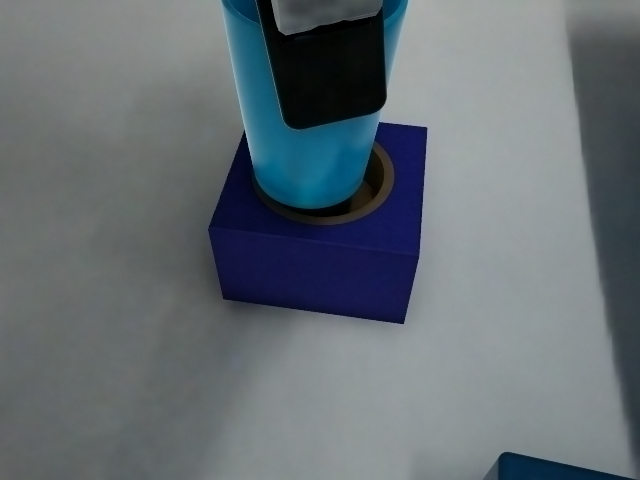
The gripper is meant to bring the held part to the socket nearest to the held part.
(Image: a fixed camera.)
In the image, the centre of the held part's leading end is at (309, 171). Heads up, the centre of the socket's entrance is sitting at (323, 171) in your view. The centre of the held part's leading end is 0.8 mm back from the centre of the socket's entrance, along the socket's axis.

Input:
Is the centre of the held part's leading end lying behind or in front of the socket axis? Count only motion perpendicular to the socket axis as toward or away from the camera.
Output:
in front
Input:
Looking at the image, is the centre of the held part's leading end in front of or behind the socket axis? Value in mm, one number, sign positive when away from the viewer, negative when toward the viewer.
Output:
-0.9
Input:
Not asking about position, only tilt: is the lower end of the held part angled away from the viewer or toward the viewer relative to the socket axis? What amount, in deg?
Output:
toward, 1°
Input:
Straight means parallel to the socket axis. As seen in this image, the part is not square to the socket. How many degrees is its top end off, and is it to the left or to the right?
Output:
2 degrees, to the right
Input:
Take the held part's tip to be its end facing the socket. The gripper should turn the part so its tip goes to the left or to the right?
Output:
So the tip goes to the right.
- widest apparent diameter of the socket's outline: 122 px
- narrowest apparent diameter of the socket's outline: 85 px
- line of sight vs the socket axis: 46°
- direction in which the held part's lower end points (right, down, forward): [-0.03, 0.65, 0.76]
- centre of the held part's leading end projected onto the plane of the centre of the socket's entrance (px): (309, 173)
